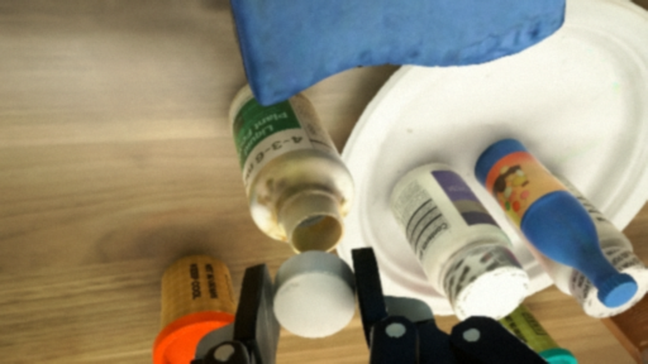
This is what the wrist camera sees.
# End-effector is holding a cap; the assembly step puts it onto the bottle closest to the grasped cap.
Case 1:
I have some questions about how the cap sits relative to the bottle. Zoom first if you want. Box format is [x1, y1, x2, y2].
[200, 174, 390, 364]
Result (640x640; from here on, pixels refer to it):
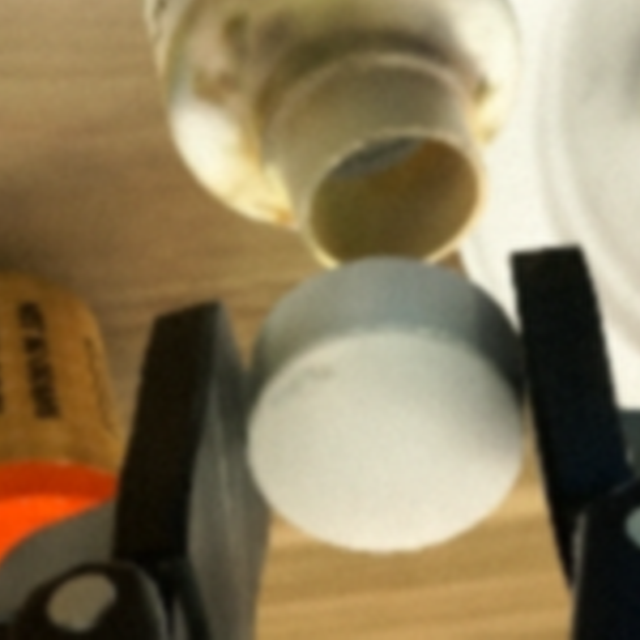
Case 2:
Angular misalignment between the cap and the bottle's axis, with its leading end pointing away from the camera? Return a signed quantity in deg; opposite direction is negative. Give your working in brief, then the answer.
Leading end at (386, 371)
10 mm back along its center line: (387, 436)
If it were straight, that would be at (412, 446)
The difference has a component of 15.3 px towards the camera
At about 6.92 px/mm, that's 15.3 / 6.92 = 2.2 mm
Its tail end leans asin(2.2 / 10) = 13° that way, so its leading end points away from the camera
Answer: 13
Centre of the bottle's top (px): (395, 205)
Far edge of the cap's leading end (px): (420, 477)
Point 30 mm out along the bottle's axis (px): (473, 407)
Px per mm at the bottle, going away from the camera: 6.7
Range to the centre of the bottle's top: 20.6 cm
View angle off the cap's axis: 37°
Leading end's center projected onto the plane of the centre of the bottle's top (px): (336, 227)
